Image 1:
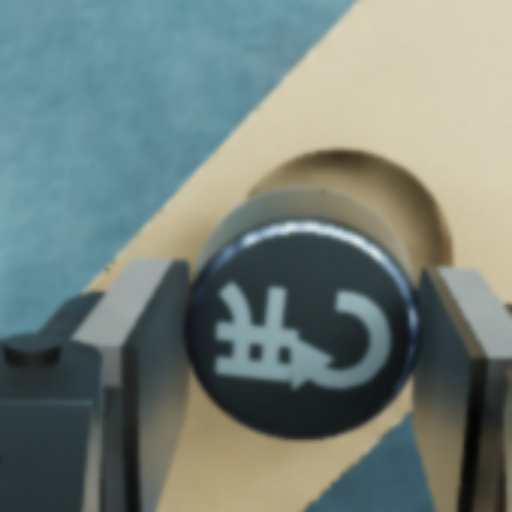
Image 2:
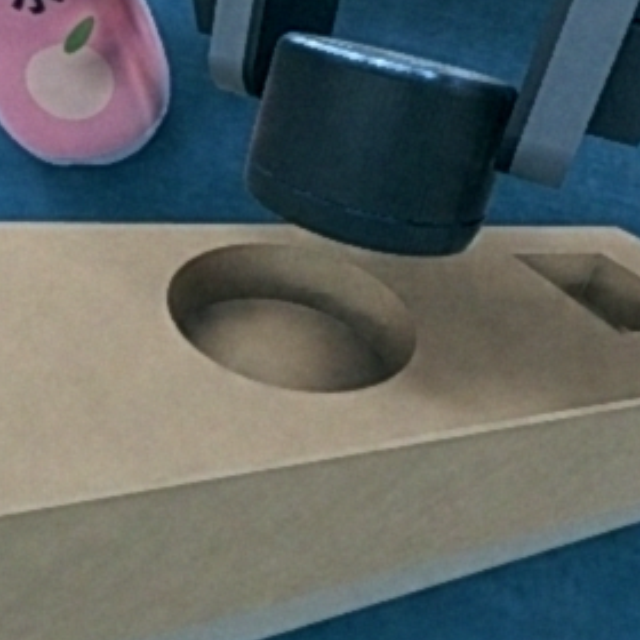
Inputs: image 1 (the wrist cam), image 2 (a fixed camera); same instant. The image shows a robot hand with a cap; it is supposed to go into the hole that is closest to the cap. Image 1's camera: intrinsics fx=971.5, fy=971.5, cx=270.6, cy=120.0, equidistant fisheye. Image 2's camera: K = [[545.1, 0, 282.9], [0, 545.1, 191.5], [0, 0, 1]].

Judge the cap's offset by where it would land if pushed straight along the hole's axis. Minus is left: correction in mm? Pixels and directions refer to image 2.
-5.5 mm
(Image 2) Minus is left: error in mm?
5.5 mm
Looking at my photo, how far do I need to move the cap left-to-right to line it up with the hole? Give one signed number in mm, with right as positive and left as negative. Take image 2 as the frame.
-5.5 mm
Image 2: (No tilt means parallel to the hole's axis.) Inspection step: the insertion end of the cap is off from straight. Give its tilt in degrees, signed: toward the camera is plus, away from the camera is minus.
3°
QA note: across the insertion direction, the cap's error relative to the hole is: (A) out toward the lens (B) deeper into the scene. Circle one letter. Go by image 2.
A
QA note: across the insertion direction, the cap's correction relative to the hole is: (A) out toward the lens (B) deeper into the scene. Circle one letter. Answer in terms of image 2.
B
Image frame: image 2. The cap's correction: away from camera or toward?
Away from the camera.
